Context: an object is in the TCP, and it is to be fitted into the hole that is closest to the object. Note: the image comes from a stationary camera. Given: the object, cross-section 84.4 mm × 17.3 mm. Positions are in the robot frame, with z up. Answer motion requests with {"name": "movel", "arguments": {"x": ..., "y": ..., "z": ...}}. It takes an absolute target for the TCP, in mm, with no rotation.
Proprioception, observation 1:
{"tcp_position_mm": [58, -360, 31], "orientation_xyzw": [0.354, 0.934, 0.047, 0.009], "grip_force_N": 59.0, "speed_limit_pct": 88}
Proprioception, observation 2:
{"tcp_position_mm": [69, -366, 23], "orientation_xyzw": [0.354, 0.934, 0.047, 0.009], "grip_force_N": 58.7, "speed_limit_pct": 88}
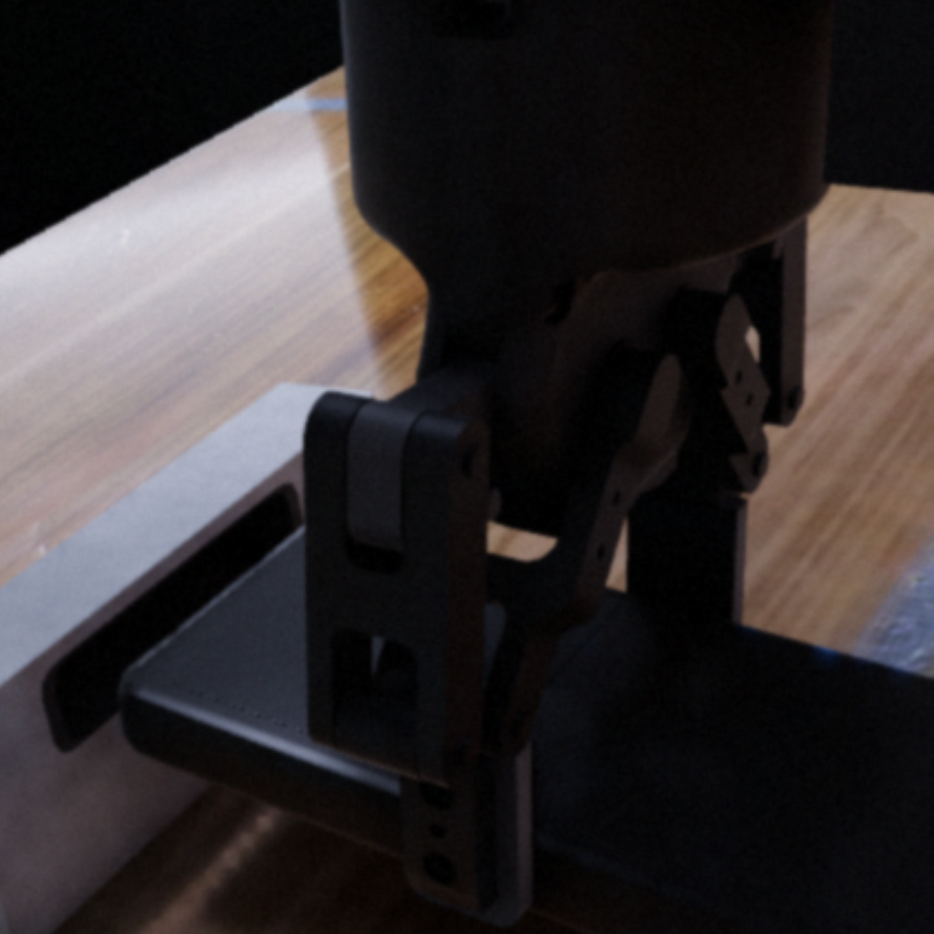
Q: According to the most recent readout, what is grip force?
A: 58.7 N
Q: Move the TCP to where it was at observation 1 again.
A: {"name": "movel", "arguments": {"x": 58, "y": -360, "z": 31}}
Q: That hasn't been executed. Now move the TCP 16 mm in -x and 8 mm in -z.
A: {"name": "movel", "arguments": {"x": 53, "y": -366, "z": 15}}
